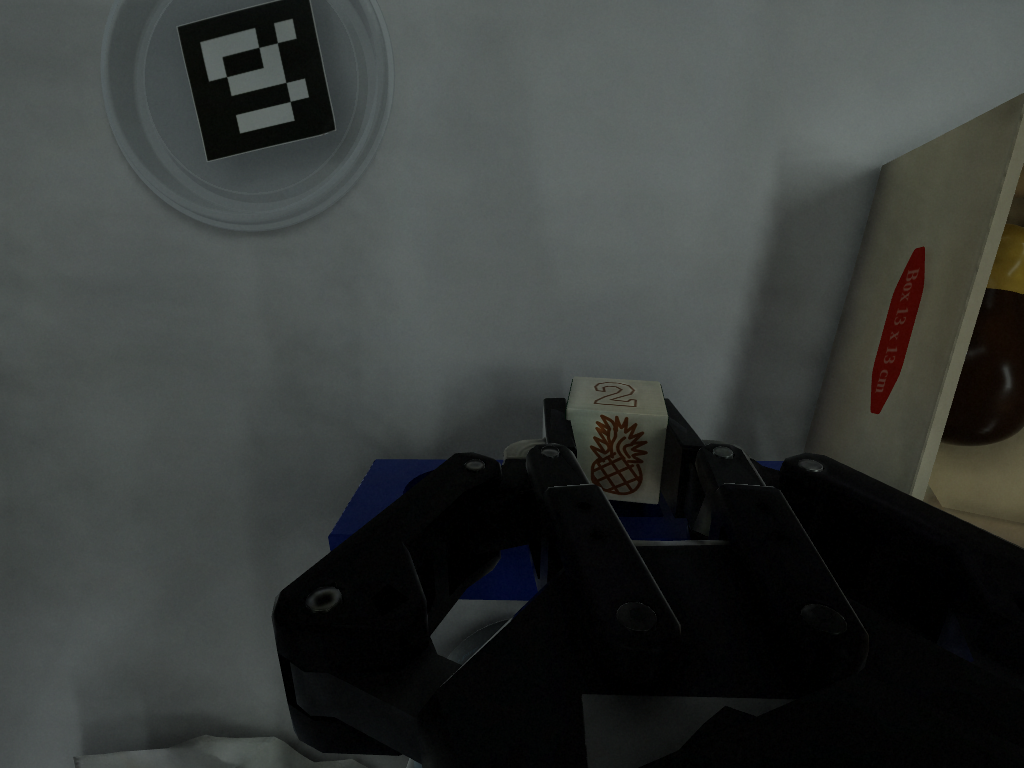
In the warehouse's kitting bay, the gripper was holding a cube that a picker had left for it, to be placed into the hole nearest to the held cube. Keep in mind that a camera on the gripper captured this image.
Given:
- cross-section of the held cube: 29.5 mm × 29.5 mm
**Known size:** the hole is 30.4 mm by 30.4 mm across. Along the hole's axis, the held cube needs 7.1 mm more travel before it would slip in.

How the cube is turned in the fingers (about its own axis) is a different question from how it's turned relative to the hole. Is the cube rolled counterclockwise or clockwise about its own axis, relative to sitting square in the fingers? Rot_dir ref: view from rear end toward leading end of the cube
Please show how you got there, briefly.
Across its leading end, its midline runs from (565, 472) to (655, 480)
Square in the fingers, that would run from (565, 476) to (654, 476)
So it's rolled about 10° clockwise
So: Clockwise
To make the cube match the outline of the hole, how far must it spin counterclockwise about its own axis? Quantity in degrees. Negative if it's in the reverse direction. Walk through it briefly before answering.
Across its leading end, its midline runs from (565, 472) to (655, 480)
Matched to the hole, that would run from (565, 475) to (654, 477)
So it's rolled about 8° clockwise
So: +8
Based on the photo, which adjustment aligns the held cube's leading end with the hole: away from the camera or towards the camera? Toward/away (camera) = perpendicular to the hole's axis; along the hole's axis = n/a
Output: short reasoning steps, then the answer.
Leading end at (610, 476), hole at (608, 490)
Gap along the axis ≈ 7.1 mm
Pushed straight in, it lands at (609, 494)
Its miss has a component of 3.9 px towards the camera
Scale that way ≈ 1.58 px/mm
Offset = 3.9 / 1.58 = 2.5 mm
So: Away
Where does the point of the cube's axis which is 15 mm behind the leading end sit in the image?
(613, 435)
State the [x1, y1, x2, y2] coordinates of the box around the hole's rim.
[562, 468, 664, 517]
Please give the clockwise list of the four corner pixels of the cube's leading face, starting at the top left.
(569, 451), (652, 459), (659, 505), (561, 495)
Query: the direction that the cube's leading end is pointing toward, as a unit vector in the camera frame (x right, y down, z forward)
[0.00, 0.94, 0.35]
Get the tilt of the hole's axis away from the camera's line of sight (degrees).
58
